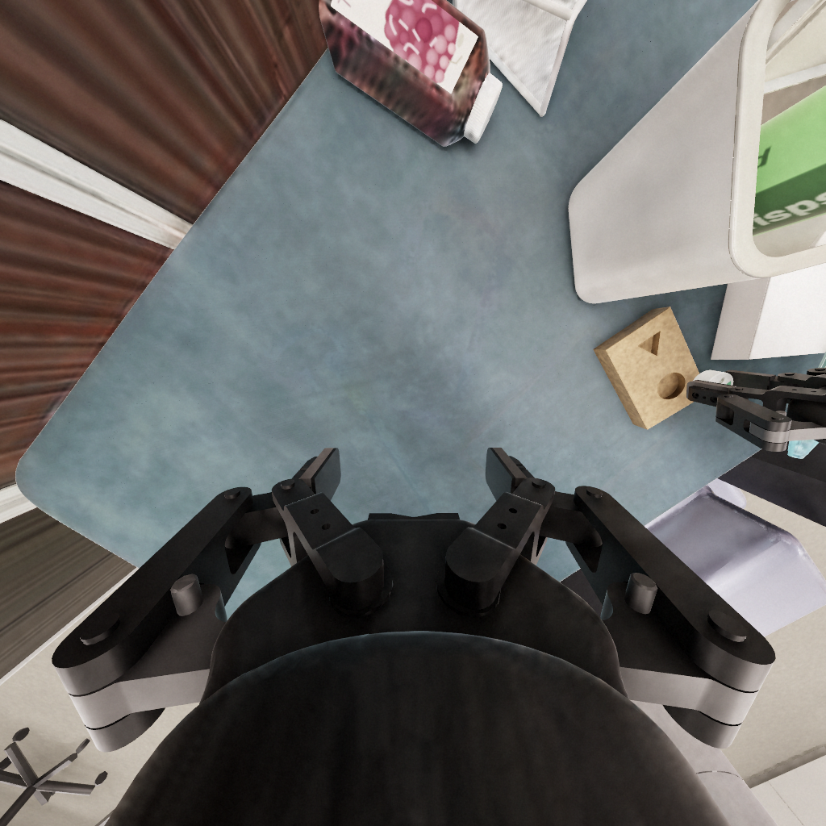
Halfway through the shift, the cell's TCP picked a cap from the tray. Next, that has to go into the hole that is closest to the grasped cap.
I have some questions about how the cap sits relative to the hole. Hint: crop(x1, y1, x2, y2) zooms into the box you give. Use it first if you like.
crop(610, 350, 710, 450)
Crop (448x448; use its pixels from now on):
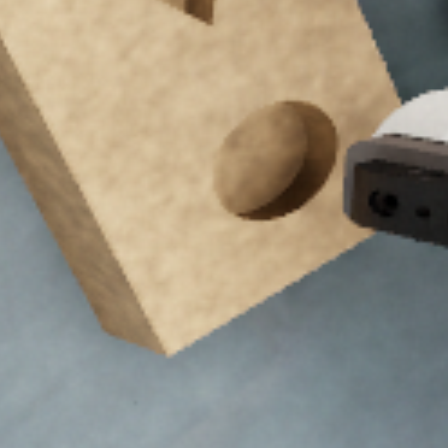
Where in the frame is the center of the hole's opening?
(275, 161)
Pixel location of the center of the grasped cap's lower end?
(422, 153)
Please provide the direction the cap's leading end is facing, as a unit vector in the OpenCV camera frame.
[-0.06, -0.33, 0.94]
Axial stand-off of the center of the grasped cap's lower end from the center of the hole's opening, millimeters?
32.3 mm
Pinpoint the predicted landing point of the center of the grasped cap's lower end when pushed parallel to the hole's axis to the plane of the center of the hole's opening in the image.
(291, 134)
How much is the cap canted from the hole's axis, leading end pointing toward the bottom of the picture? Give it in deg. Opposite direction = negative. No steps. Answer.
-3
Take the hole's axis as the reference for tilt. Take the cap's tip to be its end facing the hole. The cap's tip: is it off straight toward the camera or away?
Toward, by 4°.
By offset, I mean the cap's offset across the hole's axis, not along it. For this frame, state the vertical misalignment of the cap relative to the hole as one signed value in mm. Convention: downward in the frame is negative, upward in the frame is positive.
+7.7 mm
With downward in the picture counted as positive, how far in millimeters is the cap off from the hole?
-7.7 mm
